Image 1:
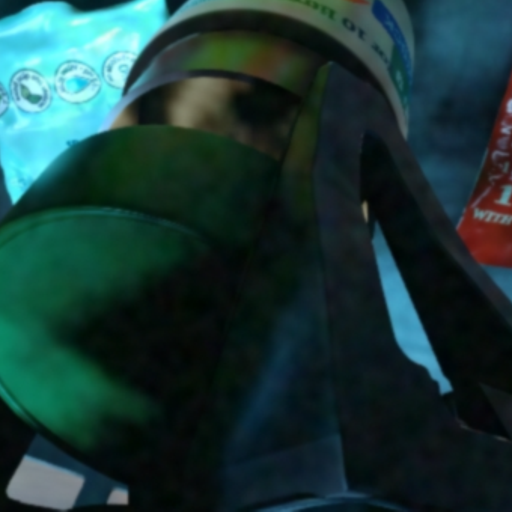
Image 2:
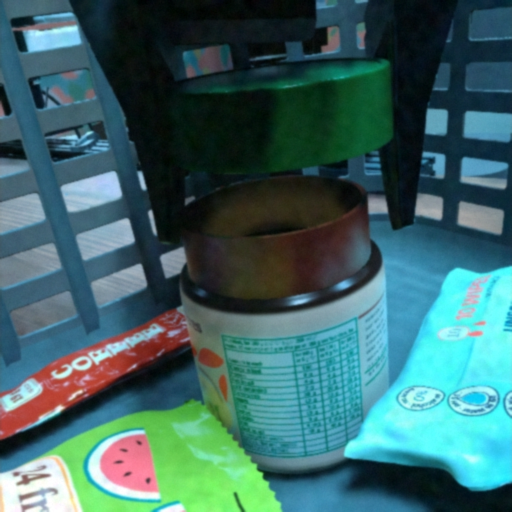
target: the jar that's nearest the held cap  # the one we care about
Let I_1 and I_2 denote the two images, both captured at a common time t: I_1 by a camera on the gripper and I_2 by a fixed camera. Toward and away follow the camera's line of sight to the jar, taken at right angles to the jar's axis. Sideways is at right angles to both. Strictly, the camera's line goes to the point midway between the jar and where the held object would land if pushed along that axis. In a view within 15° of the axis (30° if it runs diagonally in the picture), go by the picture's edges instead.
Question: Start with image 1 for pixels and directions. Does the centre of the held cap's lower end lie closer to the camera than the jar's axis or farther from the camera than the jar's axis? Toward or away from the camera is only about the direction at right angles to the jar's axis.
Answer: Farther
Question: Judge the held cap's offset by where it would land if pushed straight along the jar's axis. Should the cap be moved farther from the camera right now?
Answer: No
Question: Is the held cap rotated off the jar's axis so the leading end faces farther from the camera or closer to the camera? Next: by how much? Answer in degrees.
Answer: 1° closer
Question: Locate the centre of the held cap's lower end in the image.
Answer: (194, 281)
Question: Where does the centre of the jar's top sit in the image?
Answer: (228, 201)
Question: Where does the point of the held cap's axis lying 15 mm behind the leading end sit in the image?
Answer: (162, 347)
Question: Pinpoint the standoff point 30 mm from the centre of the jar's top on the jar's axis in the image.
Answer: (174, 313)
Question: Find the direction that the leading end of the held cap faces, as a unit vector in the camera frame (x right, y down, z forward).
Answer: [0.24, -0.46, 0.86]
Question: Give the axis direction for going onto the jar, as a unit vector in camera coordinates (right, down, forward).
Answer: [0.23, -0.45, 0.86]
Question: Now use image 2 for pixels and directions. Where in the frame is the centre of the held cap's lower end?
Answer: (279, 143)
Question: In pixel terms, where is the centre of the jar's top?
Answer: (271, 202)
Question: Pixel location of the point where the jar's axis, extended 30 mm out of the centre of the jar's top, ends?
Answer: (259, 105)
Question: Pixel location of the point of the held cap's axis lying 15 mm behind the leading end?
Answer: (274, 92)
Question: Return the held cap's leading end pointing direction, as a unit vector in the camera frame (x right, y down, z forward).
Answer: [0.12, 0.91, 0.39]
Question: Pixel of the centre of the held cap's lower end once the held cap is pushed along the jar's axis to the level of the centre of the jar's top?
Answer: (286, 197)
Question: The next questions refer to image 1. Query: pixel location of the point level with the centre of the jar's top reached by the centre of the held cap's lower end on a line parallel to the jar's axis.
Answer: (222, 221)
